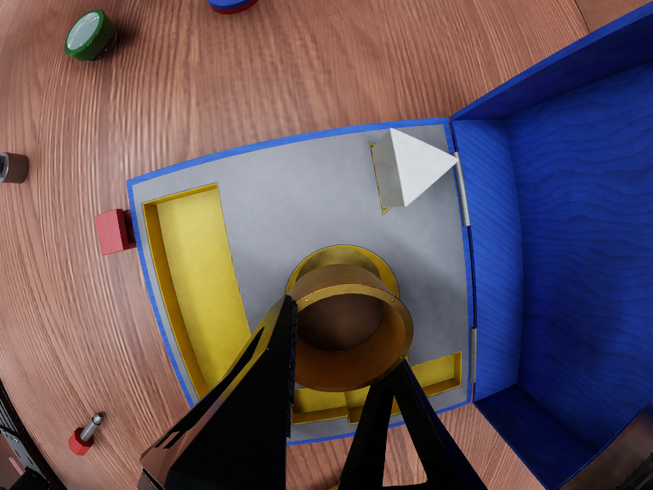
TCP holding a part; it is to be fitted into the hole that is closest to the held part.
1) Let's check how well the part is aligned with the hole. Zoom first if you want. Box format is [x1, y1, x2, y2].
[230, 200, 440, 410]
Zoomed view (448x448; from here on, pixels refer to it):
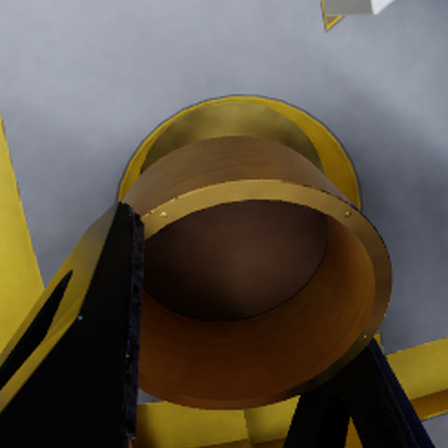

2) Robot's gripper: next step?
Swing the part's tail end 14.9° nearer to the camera, pivoting on its leading end. Shift the part 4 mm to the right. Then guide it straight in.

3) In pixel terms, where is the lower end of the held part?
[227, 236]

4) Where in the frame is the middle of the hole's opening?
[240, 219]

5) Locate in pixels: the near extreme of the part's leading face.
[197, 139]

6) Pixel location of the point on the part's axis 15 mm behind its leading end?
[237, 277]

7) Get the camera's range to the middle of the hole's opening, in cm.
14.8 cm

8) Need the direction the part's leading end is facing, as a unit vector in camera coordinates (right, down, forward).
[-0.09, -0.36, 0.93]

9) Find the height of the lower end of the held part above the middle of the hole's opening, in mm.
10 mm

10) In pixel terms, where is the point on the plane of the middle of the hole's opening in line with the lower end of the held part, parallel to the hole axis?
[224, 222]

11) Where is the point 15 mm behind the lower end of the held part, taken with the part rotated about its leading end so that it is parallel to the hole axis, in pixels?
[234, 261]

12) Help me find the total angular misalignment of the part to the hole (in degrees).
15.0°
